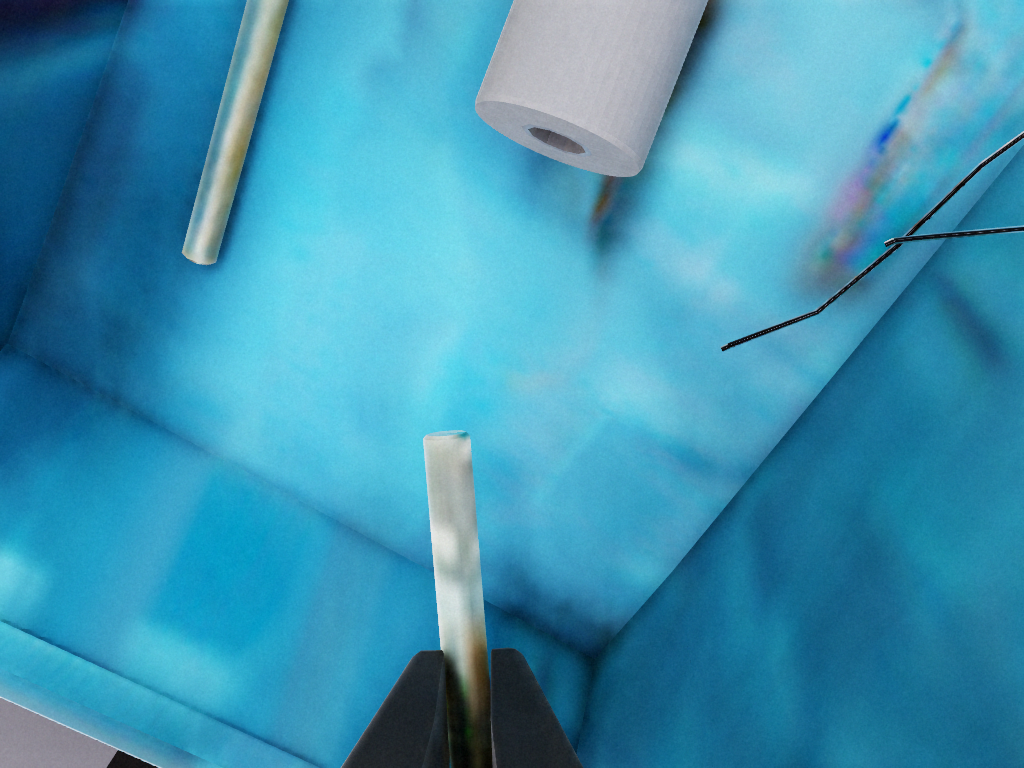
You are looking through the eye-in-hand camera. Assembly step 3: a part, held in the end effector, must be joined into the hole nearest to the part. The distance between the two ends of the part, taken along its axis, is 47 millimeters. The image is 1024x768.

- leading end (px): [446, 433]
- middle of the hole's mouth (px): [556, 140]
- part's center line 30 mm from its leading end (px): [467, 696]
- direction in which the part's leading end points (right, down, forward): [-0.08, -0.99, -0.08]
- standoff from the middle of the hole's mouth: 33.0 mm
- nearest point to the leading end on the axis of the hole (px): [441, 437]
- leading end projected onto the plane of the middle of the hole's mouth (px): [555, 151]
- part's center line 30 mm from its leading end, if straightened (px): [349, 683]
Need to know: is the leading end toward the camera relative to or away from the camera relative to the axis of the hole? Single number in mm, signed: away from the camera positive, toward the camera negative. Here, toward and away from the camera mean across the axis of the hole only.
5.0
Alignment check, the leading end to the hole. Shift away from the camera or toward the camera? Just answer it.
toward
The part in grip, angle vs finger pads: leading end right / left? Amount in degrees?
left, 3°
